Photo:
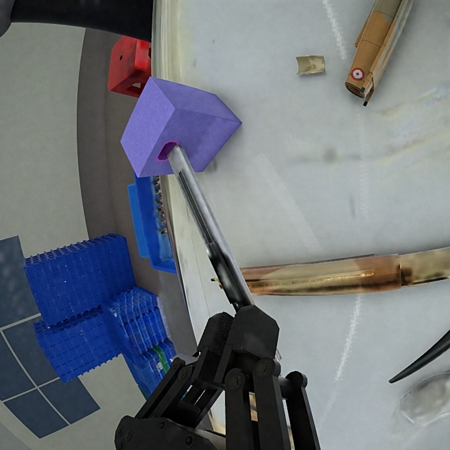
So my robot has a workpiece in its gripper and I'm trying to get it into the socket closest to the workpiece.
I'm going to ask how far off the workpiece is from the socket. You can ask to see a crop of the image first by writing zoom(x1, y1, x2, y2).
zoom(110, 100, 230, 220)
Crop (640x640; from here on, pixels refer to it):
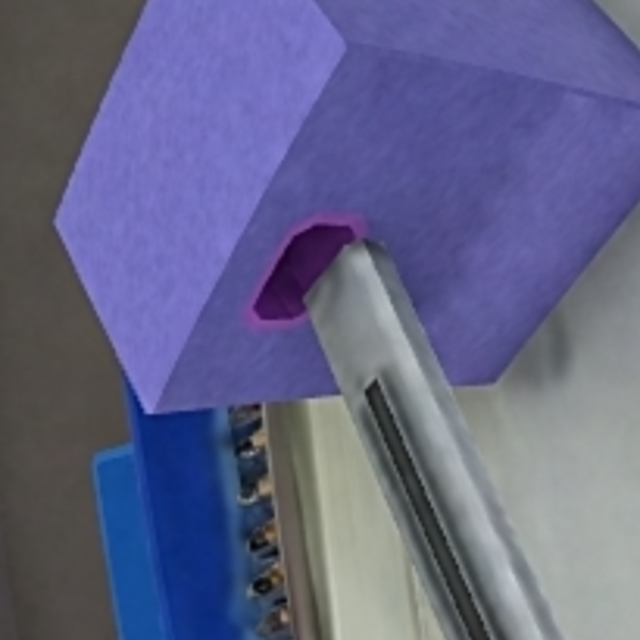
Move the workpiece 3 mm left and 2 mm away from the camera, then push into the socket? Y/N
No. Swing the workpiece's back end 8° right, pivoting on its leading end. Twist it 3° counterclockwise, as seen from its back end. Then make that move, and push it straight in.
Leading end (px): (344, 275)
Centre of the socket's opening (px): (303, 273)
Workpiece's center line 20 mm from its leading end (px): (419, 448)
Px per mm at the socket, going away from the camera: 5.8
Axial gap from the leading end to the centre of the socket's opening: 5 mm
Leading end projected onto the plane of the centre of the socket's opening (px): (323, 242)
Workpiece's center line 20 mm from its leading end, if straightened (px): (446, 432)
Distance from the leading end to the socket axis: 4 mm
